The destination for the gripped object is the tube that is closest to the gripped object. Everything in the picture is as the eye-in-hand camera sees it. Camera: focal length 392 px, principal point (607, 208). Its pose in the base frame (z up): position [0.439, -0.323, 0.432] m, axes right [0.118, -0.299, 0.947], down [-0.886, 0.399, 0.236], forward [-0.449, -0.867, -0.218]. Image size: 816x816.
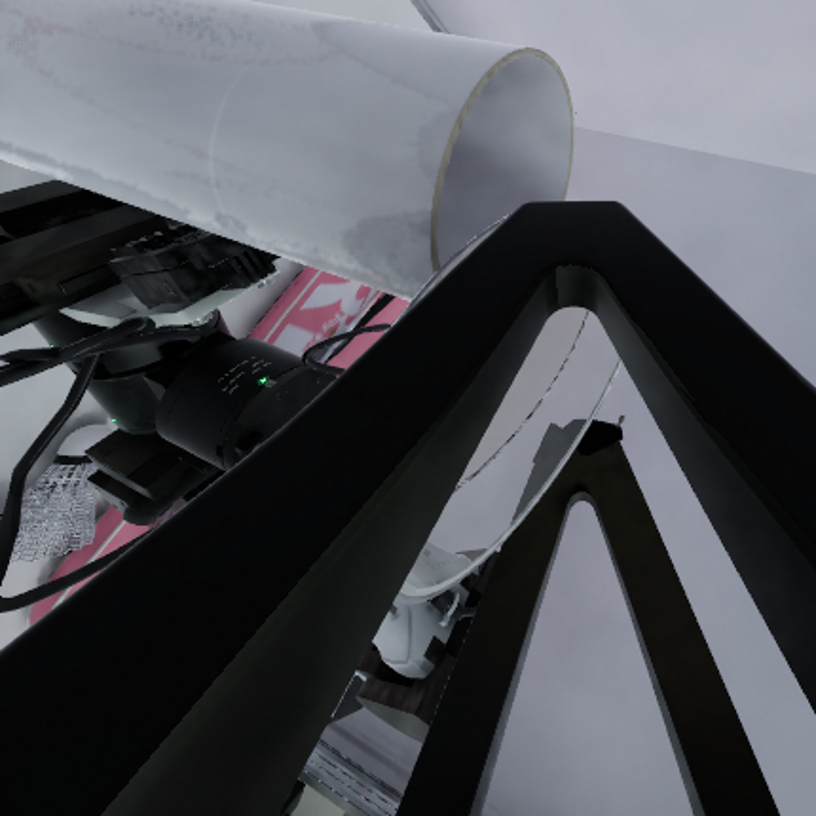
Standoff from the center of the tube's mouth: 13.3 mm
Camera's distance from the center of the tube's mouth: 9.8 cm
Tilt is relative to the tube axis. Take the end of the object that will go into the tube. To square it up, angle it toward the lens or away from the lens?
Toward the lens
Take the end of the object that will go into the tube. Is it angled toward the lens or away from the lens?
Away from the lens
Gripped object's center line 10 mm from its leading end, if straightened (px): (556, 365)
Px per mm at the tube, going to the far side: 1.9
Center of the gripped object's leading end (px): (509, 349)
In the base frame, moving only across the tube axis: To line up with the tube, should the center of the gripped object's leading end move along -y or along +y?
-y
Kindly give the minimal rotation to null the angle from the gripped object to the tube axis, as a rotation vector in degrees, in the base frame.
[15, 2, 0]
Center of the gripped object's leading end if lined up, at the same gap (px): (574, 202)
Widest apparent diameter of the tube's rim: 266 px
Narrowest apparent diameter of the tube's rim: 120 px
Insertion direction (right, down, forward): [-0.95, -0.24, 0.22]
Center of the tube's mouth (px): (523, 189)
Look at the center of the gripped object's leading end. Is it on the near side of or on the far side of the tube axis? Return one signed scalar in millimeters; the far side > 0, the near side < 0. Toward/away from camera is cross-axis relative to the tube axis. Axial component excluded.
-11.6
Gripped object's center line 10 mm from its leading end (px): (548, 376)
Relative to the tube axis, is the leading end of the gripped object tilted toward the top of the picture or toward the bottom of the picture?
Up
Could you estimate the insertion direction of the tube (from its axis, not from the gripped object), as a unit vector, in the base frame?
[0.00, 0.00, -1.00]
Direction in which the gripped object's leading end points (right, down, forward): [-0.83, -0.36, 0.42]
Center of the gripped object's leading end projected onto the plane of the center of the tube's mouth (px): (449, 328)
